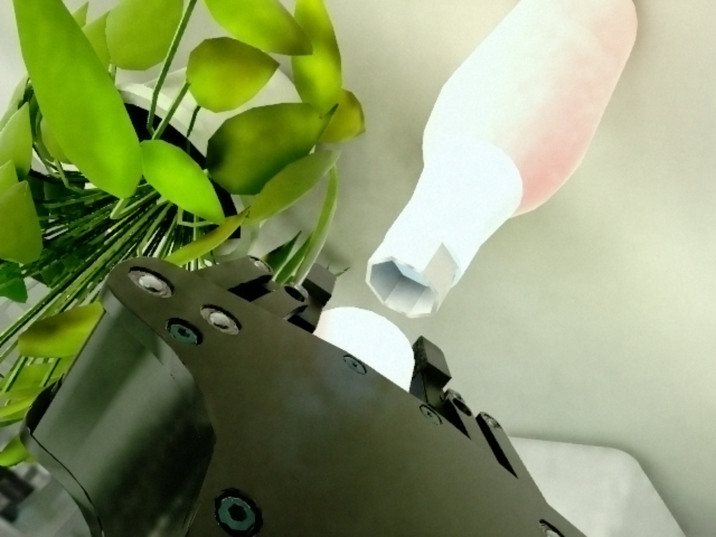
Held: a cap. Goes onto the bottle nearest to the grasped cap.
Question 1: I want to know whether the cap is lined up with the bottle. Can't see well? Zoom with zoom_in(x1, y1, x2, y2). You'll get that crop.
zoom_in(250, 250, 460, 460)
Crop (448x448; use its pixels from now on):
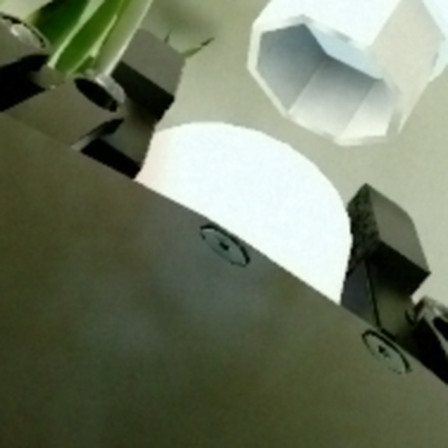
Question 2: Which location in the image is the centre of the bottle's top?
[323, 83]
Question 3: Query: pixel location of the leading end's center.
[228, 224]
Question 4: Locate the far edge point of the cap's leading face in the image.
[186, 299]
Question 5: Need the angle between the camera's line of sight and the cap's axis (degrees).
44
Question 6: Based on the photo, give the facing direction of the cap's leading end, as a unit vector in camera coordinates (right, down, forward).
[0.24, -0.51, 0.83]
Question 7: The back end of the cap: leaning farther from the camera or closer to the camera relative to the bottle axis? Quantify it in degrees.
21 degrees closer
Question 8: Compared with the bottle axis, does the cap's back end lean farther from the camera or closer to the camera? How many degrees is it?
21 degrees closer
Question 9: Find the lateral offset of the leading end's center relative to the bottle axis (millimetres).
0.1
